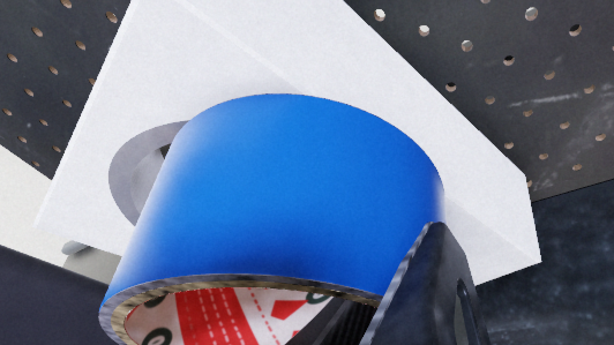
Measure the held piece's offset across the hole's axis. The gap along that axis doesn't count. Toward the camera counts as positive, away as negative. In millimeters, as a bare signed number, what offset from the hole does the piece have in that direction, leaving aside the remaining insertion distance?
21.4

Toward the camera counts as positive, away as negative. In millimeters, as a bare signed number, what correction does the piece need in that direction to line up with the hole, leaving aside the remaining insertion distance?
-21.4

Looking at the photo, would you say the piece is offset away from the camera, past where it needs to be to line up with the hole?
No

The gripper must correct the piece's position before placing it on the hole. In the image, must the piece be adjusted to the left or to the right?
To the left

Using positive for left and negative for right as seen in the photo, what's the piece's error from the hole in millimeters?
-13.4 mm
